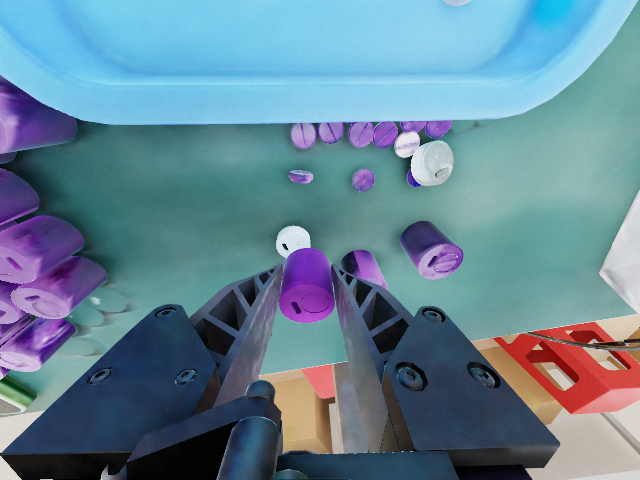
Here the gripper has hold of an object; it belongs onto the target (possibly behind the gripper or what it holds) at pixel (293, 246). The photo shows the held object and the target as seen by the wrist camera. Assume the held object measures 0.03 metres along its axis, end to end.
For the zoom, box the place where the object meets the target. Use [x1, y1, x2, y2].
[250, 190, 370, 310]
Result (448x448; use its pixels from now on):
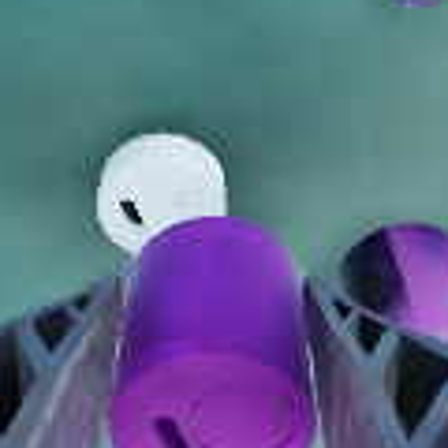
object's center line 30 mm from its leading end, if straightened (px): (217, 431)
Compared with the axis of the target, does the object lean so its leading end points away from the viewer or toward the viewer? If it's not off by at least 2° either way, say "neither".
neither
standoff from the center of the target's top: 18.1 mm
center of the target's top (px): (162, 210)
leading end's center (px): (213, 284)
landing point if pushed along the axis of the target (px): (212, 220)
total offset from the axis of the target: 9.3 mm
